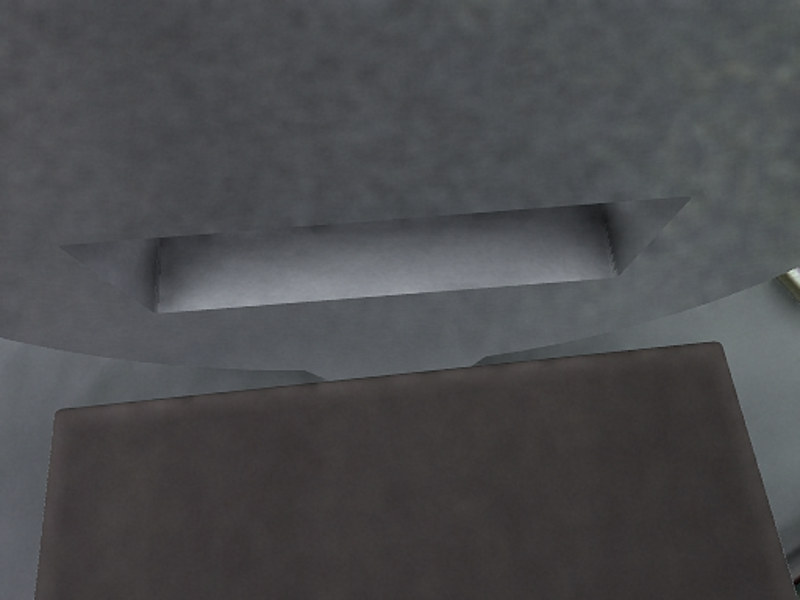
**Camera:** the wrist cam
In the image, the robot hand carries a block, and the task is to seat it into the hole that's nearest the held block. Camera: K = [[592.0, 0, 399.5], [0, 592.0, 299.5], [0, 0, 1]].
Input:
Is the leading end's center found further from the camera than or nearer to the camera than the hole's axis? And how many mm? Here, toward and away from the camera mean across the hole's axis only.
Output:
further, 0.8 mm
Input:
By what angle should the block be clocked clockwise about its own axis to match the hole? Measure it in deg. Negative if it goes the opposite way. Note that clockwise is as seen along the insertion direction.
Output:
+1
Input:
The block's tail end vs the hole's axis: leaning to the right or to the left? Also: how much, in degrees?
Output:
right, 1°
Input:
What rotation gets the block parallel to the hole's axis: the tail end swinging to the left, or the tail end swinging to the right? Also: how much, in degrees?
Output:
left, 1°
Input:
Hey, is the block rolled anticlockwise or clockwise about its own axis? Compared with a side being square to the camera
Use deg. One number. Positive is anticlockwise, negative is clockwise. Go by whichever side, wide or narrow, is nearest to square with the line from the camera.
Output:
+2
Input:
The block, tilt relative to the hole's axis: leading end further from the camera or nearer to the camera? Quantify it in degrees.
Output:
further, 2°
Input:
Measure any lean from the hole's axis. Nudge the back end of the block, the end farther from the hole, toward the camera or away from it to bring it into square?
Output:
Away from it
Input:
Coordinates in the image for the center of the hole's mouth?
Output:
(381, 264)
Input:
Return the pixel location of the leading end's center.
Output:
(392, 397)
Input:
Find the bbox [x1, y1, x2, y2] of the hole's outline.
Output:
[56, 195, 693, 313]
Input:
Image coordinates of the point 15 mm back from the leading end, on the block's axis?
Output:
(405, 528)
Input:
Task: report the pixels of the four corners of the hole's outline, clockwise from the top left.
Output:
(56, 245), (693, 195), (617, 277), (154, 313)
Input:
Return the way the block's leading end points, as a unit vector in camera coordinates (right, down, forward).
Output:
[-0.09, -0.93, 0.35]
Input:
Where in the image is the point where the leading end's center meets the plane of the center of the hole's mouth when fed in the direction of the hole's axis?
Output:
(383, 266)
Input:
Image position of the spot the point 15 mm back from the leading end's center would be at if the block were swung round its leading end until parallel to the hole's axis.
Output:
(402, 528)
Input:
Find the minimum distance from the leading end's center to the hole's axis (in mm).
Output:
0.8 mm
